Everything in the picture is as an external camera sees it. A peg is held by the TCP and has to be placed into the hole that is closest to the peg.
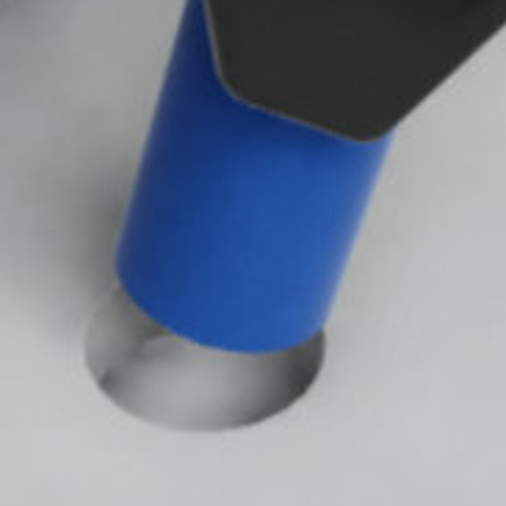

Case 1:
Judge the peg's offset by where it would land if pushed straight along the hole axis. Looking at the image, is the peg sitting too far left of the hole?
No

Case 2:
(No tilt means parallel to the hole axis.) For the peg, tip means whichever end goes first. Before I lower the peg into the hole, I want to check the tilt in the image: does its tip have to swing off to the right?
Yes

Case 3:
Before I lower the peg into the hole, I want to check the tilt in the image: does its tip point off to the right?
No

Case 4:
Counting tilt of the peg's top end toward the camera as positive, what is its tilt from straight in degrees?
-2.2°

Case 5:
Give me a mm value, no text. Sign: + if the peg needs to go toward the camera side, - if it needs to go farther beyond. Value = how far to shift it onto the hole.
1.0

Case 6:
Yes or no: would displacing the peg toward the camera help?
Yes
